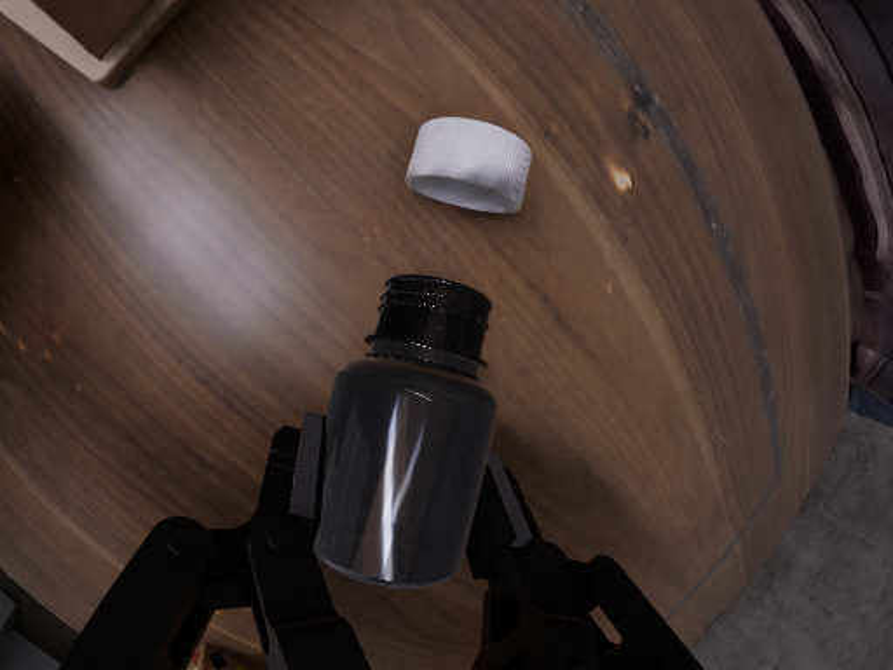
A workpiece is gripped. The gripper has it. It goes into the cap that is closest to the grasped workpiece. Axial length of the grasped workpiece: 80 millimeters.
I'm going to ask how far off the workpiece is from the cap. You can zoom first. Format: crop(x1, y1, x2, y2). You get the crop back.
crop(180, 70, 730, 620)
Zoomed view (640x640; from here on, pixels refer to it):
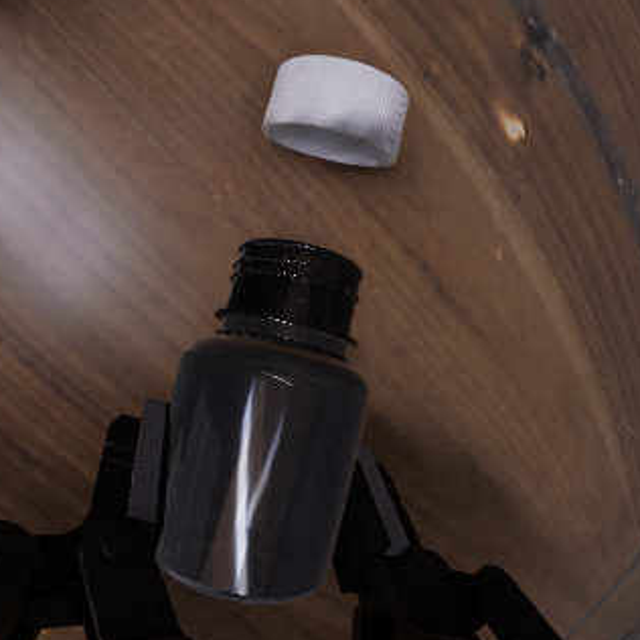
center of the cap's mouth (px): (328, 146)
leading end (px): (301, 261)
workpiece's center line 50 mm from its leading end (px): (258, 457)
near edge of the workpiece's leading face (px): (305, 240)
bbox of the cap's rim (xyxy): [266, 123, 390, 165]
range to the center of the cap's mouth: 12.2 cm
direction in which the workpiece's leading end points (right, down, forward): [0.21, -0.96, 0.19]
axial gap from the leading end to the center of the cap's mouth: 31.7 mm
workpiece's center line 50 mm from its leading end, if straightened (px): (260, 440)
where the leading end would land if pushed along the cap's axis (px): (329, 142)
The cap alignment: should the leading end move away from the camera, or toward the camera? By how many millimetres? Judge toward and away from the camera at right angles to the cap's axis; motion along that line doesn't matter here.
Hard to tell from this view: somewhere between 1.0 mm away and 11.0 mm away. I'd look again from closer, or from another side.
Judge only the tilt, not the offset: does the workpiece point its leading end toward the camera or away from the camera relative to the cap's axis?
away
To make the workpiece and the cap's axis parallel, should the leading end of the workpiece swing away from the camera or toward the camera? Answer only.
toward
